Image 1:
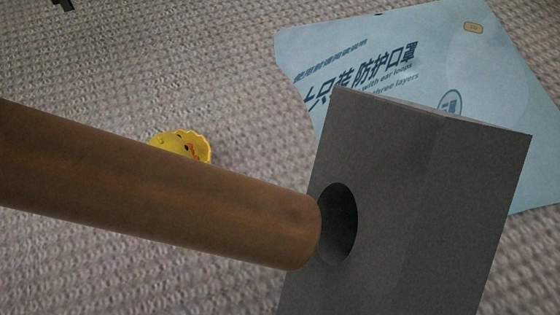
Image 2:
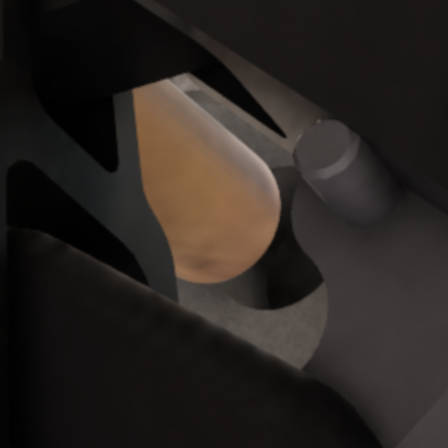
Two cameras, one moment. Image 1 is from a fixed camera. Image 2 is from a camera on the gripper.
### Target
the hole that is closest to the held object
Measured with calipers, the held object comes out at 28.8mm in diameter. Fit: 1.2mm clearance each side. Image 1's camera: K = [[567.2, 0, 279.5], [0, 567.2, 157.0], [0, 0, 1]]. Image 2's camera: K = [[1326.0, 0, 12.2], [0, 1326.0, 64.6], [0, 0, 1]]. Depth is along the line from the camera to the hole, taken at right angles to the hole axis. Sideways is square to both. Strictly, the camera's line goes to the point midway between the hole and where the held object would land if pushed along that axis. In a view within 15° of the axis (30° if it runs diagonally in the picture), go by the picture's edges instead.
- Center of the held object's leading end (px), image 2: [214, 214]
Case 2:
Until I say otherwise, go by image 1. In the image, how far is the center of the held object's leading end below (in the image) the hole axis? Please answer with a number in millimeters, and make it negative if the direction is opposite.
+5
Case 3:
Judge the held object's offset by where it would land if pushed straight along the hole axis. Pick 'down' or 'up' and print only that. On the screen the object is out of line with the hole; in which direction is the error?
down
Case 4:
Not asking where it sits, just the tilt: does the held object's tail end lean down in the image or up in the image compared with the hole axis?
Up
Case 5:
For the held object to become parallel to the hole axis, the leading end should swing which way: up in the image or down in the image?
Up
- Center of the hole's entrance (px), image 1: [333, 223]
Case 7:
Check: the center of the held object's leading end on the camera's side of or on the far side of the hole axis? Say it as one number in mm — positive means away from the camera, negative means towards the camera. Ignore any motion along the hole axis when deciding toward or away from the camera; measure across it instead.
-1
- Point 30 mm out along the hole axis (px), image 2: [196, 179]
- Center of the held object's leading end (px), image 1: [298, 233]
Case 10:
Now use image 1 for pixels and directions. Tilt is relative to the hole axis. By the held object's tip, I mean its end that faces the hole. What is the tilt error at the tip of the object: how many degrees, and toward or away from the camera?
5° away from the camera
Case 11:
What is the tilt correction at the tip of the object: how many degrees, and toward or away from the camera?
5° toward the camera
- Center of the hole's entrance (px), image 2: [275, 236]
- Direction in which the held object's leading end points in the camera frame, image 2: [0.52, 0.38, 0.76]
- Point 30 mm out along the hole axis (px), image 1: [263, 216]
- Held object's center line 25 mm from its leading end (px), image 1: [240, 217]
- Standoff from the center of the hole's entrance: 16 mm
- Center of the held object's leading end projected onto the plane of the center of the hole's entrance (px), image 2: [254, 242]
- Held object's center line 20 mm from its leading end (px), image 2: [171, 183]
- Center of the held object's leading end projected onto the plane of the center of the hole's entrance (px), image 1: [334, 236]
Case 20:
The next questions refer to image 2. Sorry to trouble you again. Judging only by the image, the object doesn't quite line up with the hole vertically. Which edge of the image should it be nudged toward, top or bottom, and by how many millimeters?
Top, 4 mm
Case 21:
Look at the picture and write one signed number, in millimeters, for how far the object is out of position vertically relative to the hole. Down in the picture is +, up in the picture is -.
+4 mm
